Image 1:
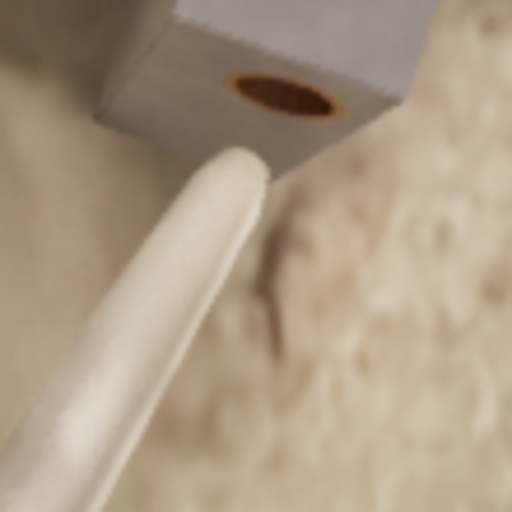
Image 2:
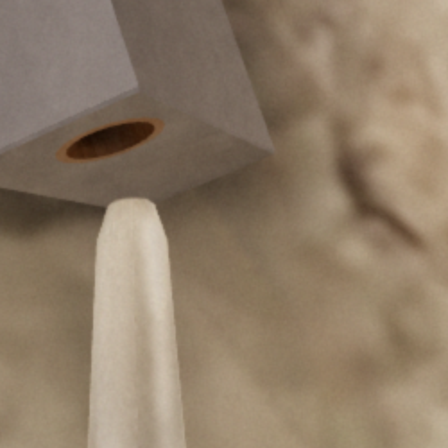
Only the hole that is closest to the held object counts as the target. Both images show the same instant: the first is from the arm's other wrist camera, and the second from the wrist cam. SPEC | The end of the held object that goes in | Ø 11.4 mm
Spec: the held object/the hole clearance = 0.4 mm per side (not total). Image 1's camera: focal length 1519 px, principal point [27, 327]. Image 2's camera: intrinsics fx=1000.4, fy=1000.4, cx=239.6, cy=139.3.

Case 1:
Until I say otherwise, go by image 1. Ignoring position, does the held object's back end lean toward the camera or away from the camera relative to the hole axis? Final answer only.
toward
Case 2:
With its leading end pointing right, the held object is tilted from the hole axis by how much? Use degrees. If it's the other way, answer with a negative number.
13
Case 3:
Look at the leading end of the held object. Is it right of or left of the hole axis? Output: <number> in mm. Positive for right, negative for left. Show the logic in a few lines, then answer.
Leading end at [248, 159], hole at [284, 96]
Gap along the axis ≈ 7.9 mm
Pushed straight in, it lands at [267, 100]
Its miss has a component of 14.9 px left
Scale that way ≈ 8.26 px/mm
Offset = 14.9 / 8.26 = 1.8 mm
Final answer: -1.8
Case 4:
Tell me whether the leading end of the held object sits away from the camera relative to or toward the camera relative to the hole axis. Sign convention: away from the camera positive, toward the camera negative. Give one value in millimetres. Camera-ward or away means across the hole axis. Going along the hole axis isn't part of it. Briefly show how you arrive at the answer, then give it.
Image 1: leading end at [248, 159], hole at [284, 96]
Image 2: leading end at [131, 201], hole at [110, 141]
Let g be the gap along the axis, d the offset away from image 1's camera, and s the offset to the right in image 1
s ≈ -1.8 mm
In image 1 it looks 8.5 mm out along the axis: 0.95 g + 0.3 d = 8.5
In image 2 it looks 0.2 mm across the axis (right is positive): 0.55 d + 0.84 s = 0.2
Solving: g = 8.0 mm, d = 3.1 mm
Final answer: 3.1
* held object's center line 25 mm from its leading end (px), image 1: [143, 325]
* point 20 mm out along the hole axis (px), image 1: [234, 251]
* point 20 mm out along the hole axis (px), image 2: [155, 284]
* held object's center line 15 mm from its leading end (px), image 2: [133, 314]
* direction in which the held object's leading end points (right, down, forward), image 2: [-0.05, -0.96, 0.28]
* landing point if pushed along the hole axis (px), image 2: [114, 147]
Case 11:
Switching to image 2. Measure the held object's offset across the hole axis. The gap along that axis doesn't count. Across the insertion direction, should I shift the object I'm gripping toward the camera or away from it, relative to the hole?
I should shift it toward the camera.
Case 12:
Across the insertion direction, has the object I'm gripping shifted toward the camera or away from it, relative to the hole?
It has shifted away from the camera.
